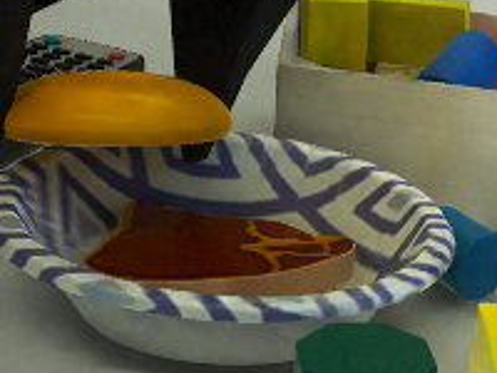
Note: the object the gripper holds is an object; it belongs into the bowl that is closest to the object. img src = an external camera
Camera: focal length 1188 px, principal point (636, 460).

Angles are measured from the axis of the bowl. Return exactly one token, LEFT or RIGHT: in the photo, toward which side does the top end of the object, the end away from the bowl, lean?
LEFT
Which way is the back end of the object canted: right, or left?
It's canted left.
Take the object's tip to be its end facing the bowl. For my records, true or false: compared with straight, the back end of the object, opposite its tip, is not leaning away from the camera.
False
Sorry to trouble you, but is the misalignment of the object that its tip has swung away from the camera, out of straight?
No
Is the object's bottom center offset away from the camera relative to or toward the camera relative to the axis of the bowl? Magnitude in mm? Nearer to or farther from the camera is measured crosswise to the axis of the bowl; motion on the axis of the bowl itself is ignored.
away, 24.3 mm
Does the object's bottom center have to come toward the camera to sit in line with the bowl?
yes
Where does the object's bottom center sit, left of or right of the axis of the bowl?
left
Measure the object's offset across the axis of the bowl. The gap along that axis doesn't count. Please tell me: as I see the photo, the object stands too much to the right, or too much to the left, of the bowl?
Too much to the left
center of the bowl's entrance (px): (231, 206)
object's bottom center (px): (117, 137)
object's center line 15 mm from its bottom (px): (112, 90)
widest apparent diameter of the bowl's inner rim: 416 px
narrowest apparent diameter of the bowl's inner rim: 158 px
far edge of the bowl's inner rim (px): (224, 135)
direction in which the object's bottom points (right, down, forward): [-0.04, 0.94, 0.35]
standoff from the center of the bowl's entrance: 12.2 mm
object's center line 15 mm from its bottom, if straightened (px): (115, 93)
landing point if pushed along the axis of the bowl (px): (119, 171)
